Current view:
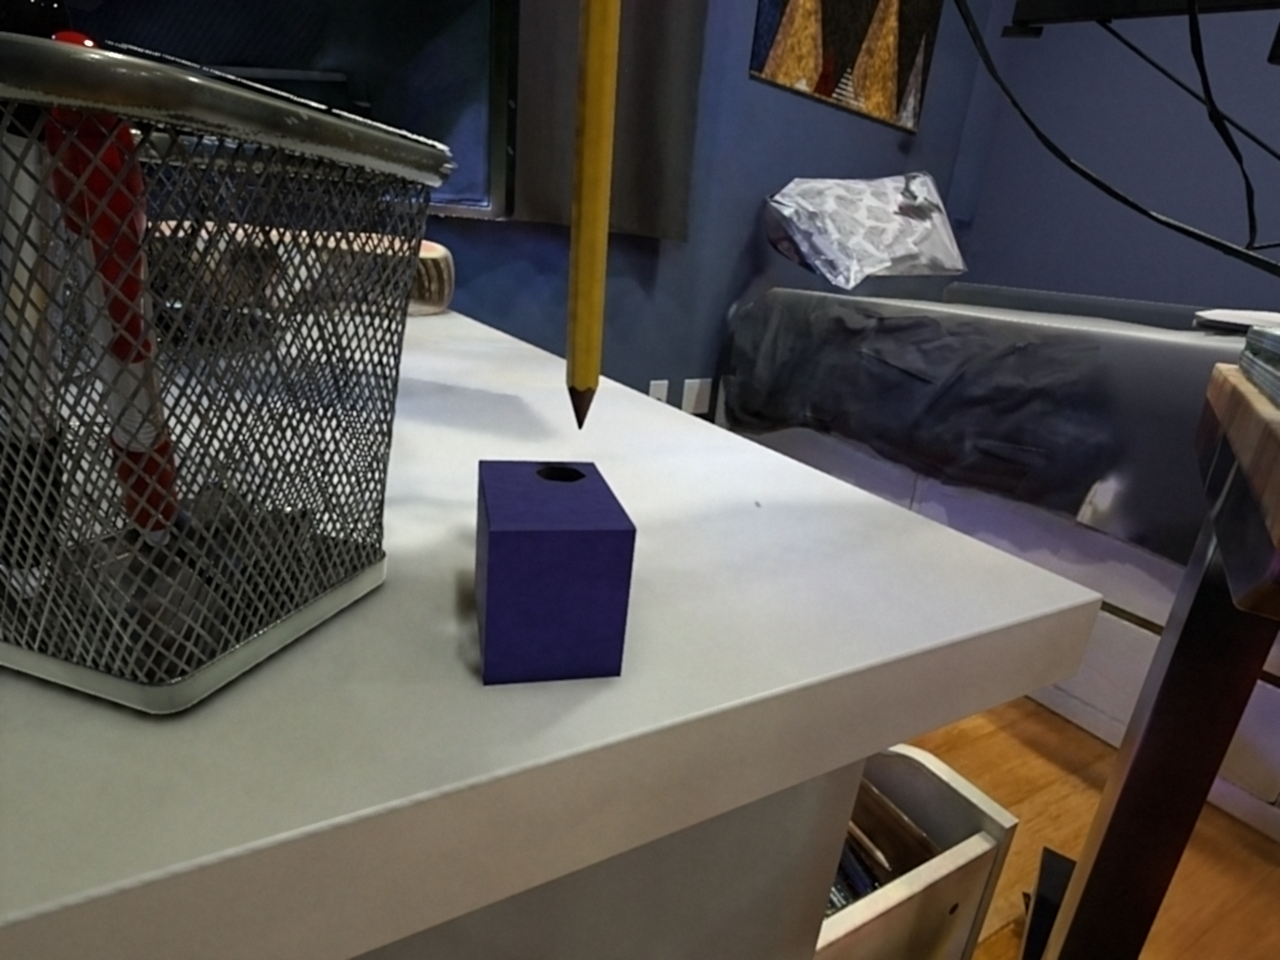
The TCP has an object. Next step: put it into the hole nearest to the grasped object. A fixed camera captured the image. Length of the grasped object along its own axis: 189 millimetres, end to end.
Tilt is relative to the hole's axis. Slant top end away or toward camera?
away
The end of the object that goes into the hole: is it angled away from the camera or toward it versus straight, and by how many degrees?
Away from the camera, 2°
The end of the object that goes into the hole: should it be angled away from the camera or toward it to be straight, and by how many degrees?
Toward the camera, 2°
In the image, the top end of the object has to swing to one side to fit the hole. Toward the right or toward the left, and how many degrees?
Toward the right, 2°
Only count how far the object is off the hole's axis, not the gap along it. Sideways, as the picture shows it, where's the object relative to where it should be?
Too far right
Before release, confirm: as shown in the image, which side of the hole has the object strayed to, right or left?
Right
